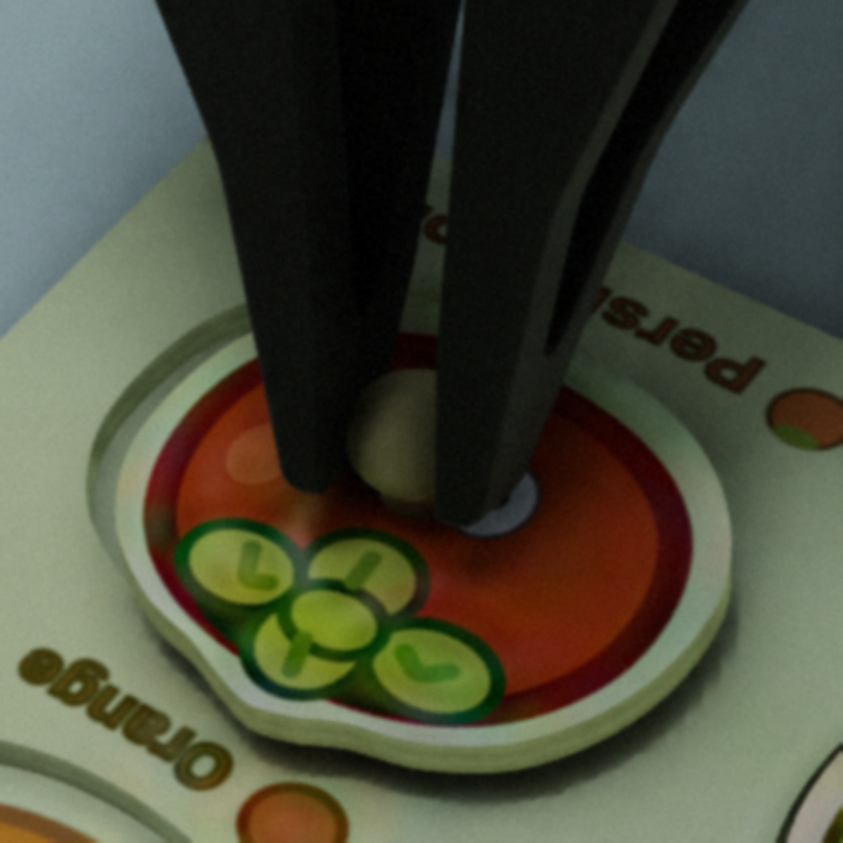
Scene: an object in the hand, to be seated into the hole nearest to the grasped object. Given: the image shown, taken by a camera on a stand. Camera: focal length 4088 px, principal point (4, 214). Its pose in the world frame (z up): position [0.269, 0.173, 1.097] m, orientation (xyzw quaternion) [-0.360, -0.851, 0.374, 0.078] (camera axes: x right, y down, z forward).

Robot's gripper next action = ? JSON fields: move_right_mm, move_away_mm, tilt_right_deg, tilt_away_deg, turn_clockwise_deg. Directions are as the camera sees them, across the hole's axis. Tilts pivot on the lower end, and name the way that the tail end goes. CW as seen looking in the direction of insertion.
{"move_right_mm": -2.5, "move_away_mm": 11.7, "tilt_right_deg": 0, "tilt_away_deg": 1, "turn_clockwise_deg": 0}
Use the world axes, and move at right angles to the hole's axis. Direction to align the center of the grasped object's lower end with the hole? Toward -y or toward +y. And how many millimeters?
10.3 mm -y
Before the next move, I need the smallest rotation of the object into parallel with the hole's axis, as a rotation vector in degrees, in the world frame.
[1, 0, 0]
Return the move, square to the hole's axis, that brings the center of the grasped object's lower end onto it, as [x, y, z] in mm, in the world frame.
[-6.0, -10.3, 0.0]
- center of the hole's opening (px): (386, 486)
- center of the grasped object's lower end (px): (420, 544)
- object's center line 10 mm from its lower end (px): (414, 470)
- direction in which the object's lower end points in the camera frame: [0.13, 0.69, 0.72]
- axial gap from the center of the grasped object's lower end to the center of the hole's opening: 5.6 mm
